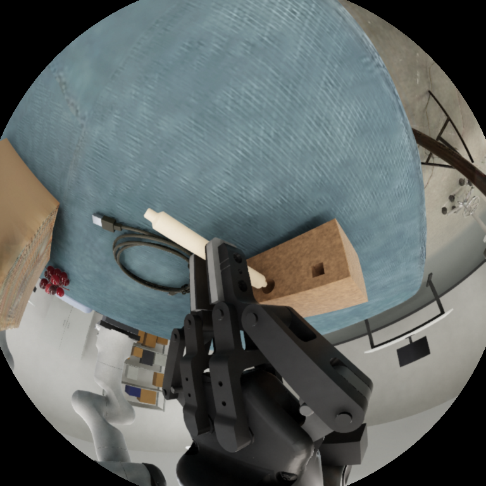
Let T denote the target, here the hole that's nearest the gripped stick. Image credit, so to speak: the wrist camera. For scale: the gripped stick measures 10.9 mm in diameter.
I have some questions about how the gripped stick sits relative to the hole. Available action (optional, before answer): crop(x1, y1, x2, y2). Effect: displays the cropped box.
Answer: crop(200, 240, 300, 340)
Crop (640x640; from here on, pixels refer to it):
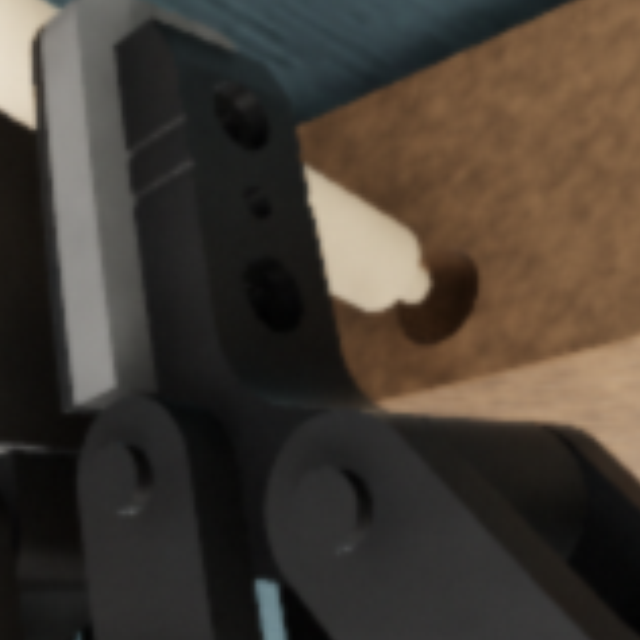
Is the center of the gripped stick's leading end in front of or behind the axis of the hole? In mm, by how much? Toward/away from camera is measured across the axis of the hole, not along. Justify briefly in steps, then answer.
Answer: Leading end at (418, 288), hole at (437, 296)
Gap along the axis ≈ 1.8 mm
Pushed straight in, it lands at (428, 293)
Its miss has a component of 9.4 px away from the viewer
Scale that way ≈ 5.7 px/mm
Offset = 9.4 / 5.7 = 1.6 mm
=> Behind, 1.6 mm
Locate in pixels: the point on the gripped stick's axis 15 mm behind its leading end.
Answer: (336, 241)
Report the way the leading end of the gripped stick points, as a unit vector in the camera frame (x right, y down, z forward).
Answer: [0.70, 0.50, 0.51]
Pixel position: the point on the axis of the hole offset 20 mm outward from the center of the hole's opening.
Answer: (324, 235)
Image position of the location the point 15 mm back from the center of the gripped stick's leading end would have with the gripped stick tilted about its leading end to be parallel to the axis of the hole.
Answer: (335, 242)
